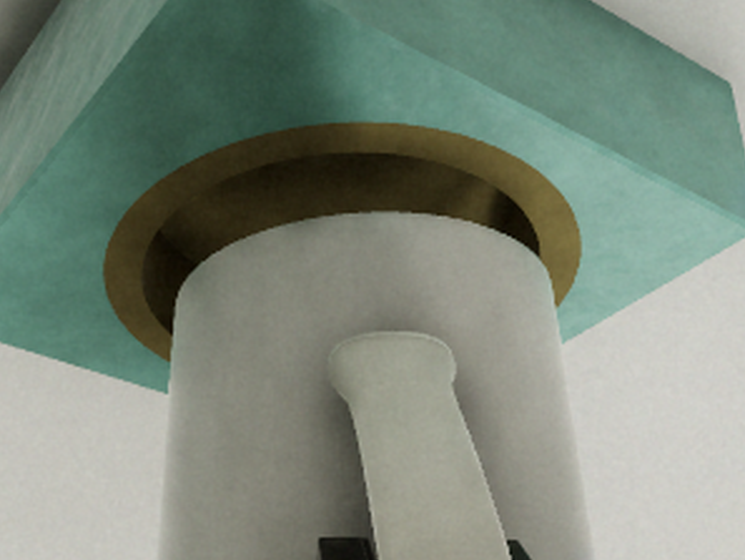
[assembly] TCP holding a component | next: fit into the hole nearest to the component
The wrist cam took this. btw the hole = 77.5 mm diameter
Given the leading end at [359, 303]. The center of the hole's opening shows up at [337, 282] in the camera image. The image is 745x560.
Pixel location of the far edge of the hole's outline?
[343, 380]
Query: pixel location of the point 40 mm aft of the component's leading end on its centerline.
[367, 505]
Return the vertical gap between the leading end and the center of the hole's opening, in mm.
8.8 mm
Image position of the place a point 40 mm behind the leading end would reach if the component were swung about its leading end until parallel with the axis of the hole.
[369, 495]
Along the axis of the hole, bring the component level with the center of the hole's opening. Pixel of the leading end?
[357, 264]
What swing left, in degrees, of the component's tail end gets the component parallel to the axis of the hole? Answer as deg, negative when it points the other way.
0
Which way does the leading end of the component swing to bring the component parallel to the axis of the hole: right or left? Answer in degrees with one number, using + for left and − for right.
0
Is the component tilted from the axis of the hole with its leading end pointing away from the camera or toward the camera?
Toward
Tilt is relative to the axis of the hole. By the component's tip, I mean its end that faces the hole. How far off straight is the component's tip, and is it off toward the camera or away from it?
7°, toward the camera
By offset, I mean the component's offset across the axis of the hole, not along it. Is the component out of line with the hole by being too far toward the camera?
Yes
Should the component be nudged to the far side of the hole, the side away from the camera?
Yes
